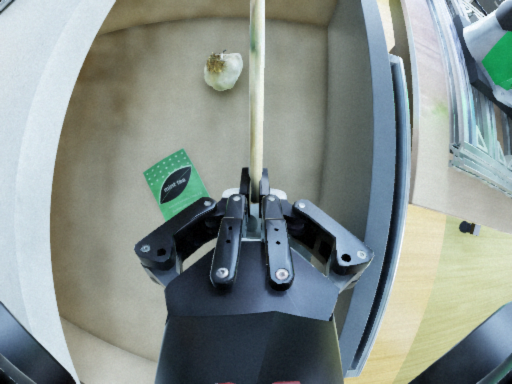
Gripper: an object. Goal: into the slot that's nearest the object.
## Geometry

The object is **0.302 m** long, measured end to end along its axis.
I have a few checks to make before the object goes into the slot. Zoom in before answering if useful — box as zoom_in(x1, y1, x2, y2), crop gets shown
zoom_in(180, 90, 340, 250)
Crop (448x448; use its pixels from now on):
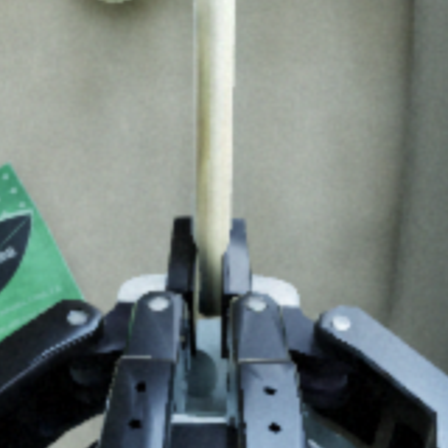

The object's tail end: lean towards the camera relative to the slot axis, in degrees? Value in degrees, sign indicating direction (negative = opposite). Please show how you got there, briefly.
If it were straight, the object would be seen about 61° from end-on
It's seen about 69° from end-on
Its tail end leans 69 - 61 = 8° further from the camera, so its leading end points nearer to the camera
Final answer: -8

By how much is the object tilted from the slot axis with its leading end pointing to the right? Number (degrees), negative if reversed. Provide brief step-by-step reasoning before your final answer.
Leading end at (210, 307)
50 mm back along its center line: (212, 129)
If it were straight, that would be at (225, 134)
The difference has a component of 13.0 px to the left
At about 3.89 px/mm, that's 13.0 / 3.89 = 3.3 mm
Its tail end leans asin(3.3 / 50) = 4° that way, so its leading end points to the right
Final answer: 4

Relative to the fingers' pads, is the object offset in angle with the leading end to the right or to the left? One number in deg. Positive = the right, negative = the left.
1

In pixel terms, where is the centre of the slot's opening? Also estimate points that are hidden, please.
(197, 372)

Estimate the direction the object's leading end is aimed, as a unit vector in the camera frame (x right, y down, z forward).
[-0.01, 0.95, 0.32]

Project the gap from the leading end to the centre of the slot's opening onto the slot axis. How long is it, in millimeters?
19.7 mm
